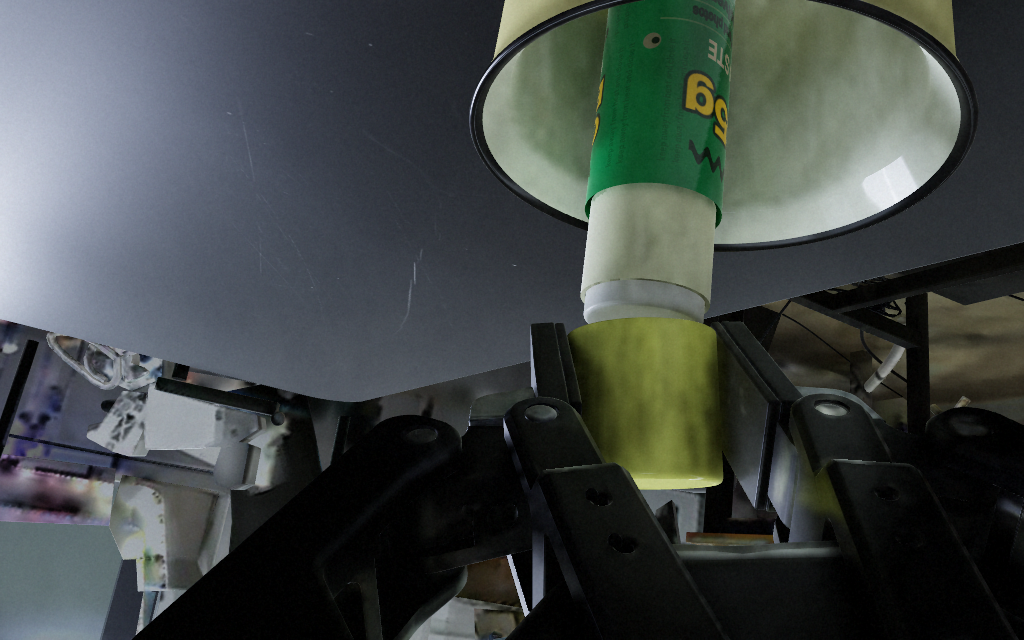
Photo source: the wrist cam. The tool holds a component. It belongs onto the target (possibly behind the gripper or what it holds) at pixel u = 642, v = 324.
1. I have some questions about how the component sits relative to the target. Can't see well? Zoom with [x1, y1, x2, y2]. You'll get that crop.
[510, 270, 790, 550]
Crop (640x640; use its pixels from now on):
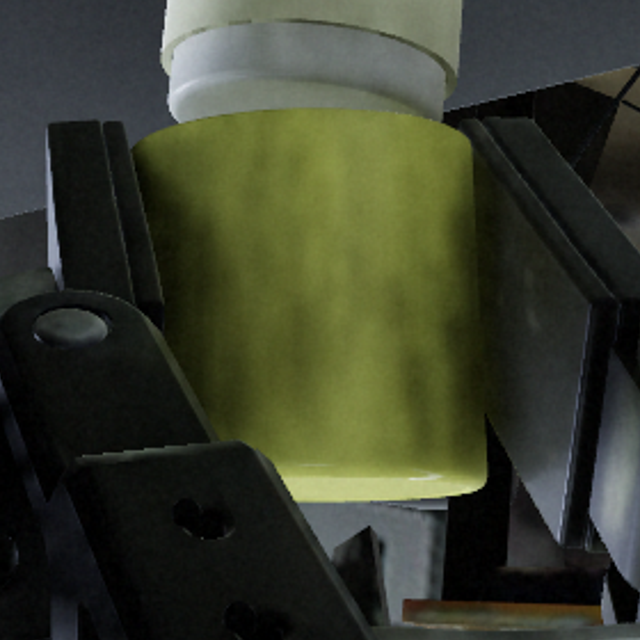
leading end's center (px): [297, 152]
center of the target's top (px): [302, 124]
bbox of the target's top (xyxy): [168, 77, 441, 166]
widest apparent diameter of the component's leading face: 341 px
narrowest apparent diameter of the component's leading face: 84 px
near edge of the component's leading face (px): [303, 106]
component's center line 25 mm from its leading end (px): [306, 434]
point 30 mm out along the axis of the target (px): [270, 452]
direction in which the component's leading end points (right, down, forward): [0.01, -0.96, 0.27]
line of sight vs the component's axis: 76 deg
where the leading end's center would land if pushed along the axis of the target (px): [301, 115]
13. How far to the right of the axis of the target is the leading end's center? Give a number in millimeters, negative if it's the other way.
-0.1
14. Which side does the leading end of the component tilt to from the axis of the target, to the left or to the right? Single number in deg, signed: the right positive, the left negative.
-7
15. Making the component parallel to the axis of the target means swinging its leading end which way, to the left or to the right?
right
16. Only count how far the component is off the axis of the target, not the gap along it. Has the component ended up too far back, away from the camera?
No
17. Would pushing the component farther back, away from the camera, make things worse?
No
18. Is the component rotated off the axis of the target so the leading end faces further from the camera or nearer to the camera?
nearer
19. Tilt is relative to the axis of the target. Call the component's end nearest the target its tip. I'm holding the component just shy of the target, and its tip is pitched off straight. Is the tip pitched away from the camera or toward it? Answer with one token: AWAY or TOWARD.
TOWARD
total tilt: 8 deg
